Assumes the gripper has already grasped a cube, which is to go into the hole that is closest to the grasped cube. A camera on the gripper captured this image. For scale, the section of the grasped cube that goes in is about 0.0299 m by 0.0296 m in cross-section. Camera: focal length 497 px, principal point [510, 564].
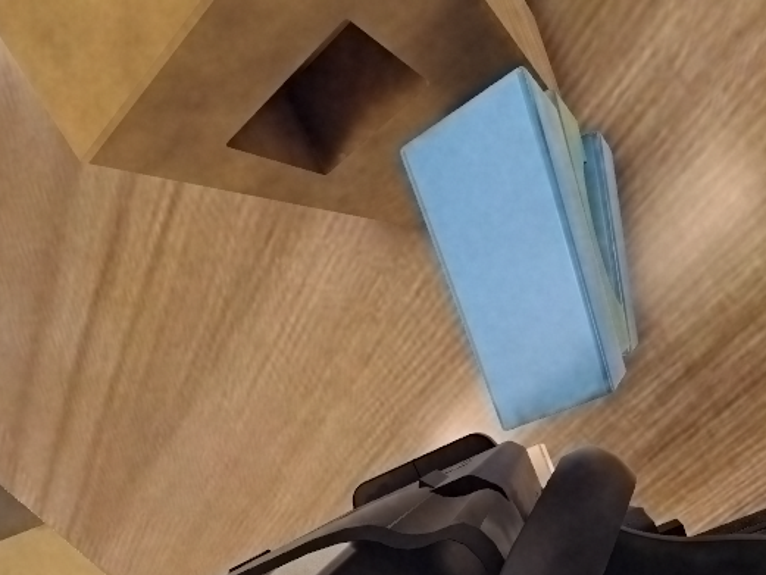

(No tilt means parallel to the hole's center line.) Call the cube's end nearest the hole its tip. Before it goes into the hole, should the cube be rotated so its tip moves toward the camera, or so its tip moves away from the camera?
It should be rotated so its tip moves toward the camera.

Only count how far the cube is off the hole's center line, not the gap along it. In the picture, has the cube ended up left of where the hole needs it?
Yes

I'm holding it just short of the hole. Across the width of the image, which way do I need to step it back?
To the right.

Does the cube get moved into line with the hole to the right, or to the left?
right

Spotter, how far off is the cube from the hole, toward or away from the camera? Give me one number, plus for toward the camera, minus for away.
+2.1 mm
